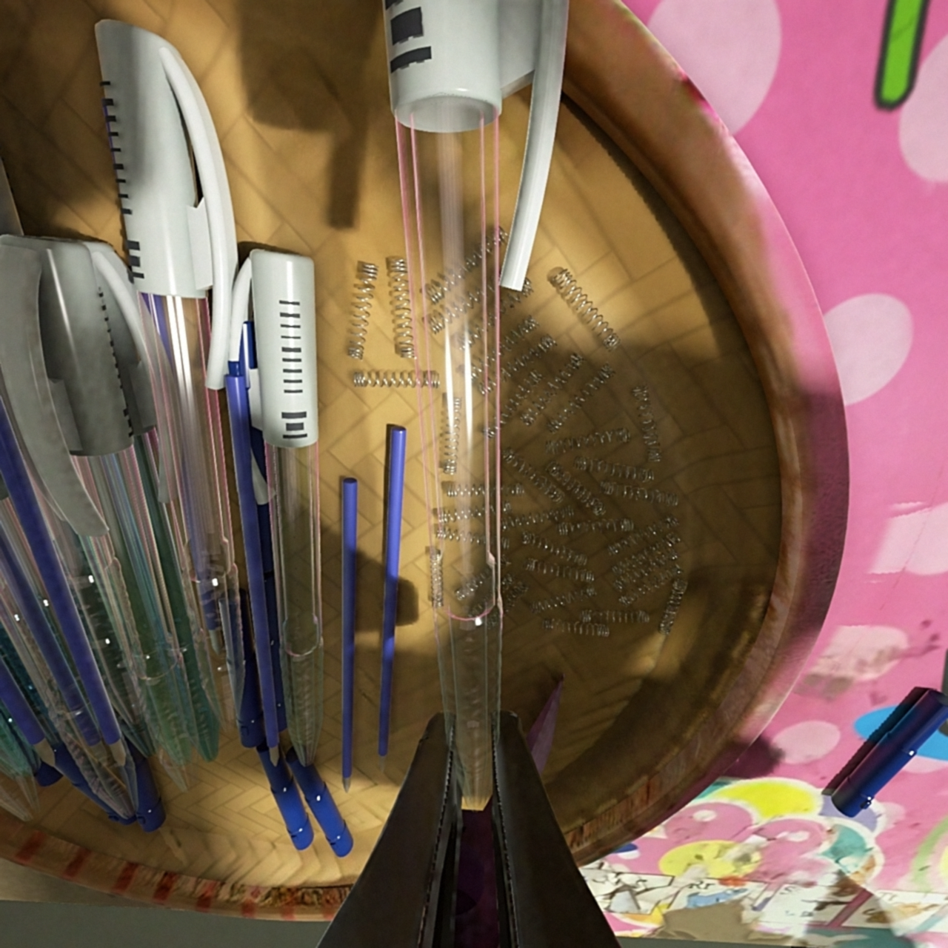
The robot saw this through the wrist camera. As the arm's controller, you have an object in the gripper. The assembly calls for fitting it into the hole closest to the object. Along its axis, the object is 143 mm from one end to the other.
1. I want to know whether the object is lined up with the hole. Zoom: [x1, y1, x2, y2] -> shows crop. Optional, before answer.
[310, 618, 640, 948]
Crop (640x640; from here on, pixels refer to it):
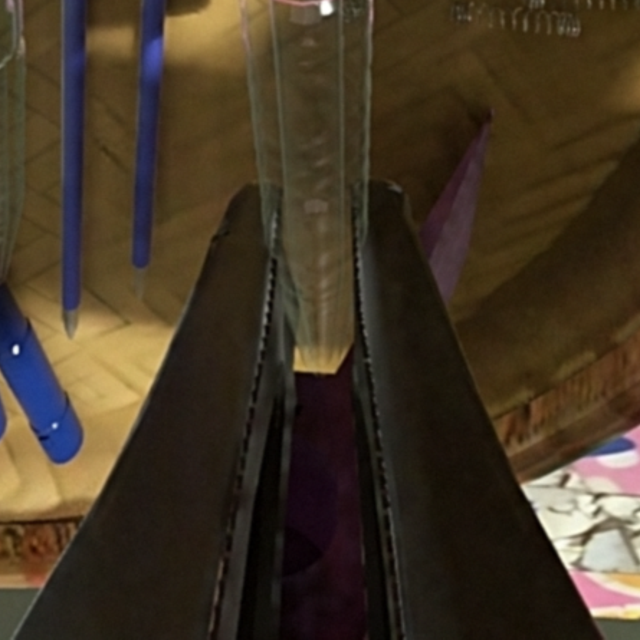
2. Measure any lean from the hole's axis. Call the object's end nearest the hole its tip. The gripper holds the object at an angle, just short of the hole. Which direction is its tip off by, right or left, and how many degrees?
Right, 3 degrees
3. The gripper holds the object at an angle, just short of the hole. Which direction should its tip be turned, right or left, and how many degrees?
Left, 3 degrees
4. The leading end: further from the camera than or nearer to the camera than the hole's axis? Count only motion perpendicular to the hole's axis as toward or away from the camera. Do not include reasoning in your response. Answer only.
further
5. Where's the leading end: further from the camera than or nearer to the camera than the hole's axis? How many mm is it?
further, 9.2 mm
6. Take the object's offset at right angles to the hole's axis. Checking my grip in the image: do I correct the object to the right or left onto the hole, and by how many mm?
Left, 2.9 mm
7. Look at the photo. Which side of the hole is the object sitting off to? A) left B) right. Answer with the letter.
B
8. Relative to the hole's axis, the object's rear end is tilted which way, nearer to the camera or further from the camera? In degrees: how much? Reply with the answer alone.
further, 1°
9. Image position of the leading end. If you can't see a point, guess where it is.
[321, 355]
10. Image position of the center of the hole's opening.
[284, 500]
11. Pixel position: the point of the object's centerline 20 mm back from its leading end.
[317, 228]
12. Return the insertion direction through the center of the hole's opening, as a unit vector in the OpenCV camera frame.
[-0.03, 0.90, 0.43]
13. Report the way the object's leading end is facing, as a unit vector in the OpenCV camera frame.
[0.02, 0.91, 0.41]
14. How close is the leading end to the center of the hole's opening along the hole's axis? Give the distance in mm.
7.0 mm
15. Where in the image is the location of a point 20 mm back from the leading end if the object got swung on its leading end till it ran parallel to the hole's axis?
[329, 233]
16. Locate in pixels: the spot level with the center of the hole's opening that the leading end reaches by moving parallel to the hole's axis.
[319, 392]
